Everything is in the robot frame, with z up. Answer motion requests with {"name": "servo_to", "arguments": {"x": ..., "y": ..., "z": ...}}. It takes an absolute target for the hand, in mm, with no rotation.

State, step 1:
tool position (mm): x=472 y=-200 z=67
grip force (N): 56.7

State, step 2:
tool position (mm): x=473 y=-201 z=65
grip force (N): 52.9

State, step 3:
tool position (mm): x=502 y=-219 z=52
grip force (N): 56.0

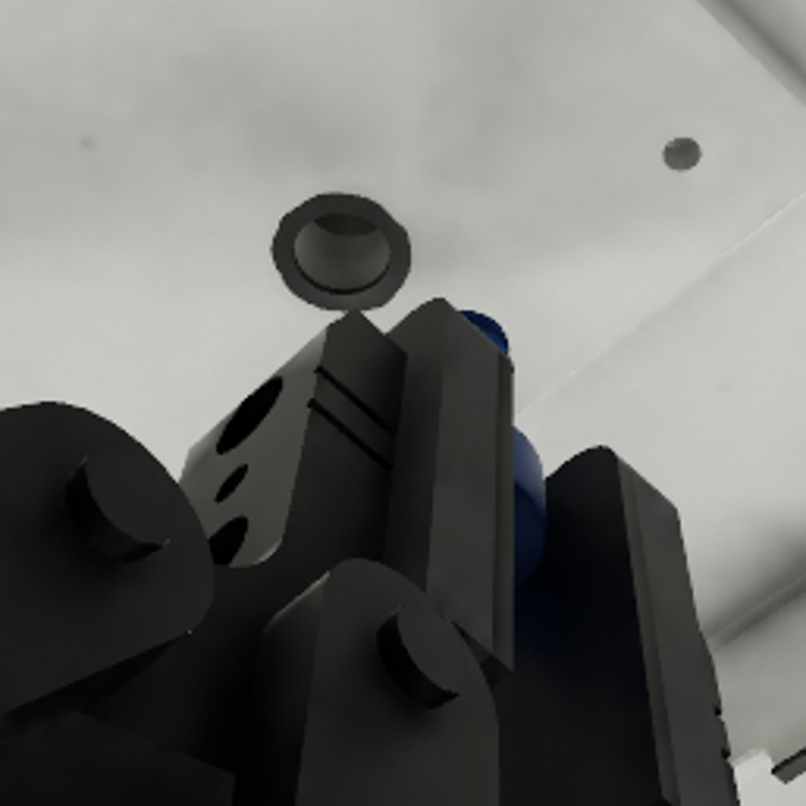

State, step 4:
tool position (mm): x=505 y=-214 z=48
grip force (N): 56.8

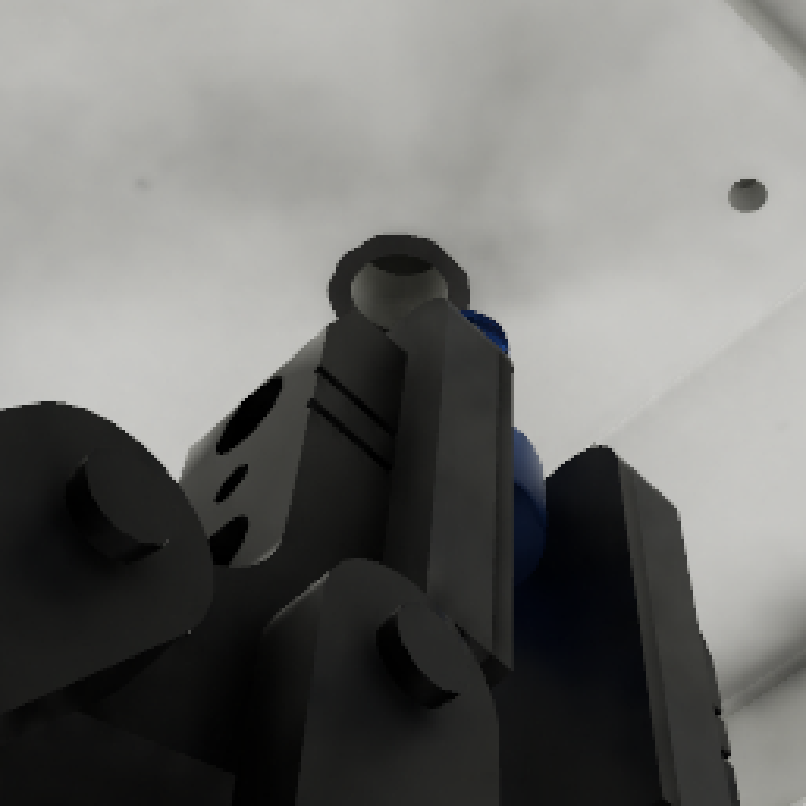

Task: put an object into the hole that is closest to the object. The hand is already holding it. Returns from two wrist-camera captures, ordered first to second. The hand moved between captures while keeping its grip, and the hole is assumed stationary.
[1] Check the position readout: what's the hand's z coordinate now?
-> 48
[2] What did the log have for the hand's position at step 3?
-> x=502 y=-219 z=52
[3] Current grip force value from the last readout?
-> 56.8 N
